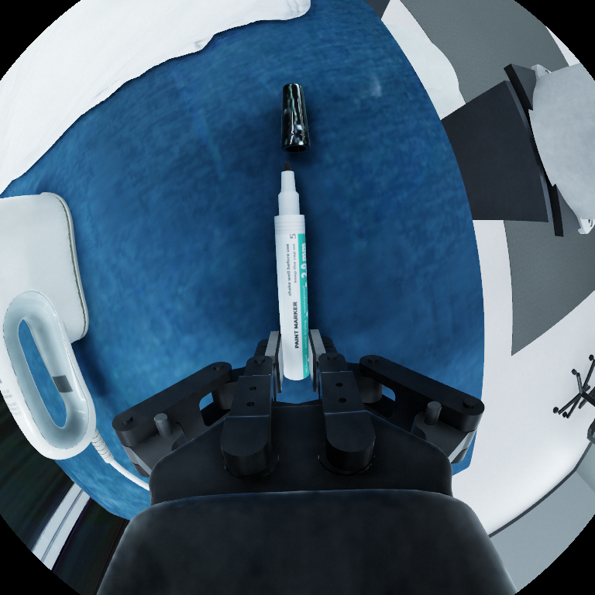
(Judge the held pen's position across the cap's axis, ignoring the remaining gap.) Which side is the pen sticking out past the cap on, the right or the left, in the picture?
left

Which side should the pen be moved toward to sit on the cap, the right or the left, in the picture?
right

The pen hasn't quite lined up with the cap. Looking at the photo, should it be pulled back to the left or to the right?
It should be pulled back to the right.
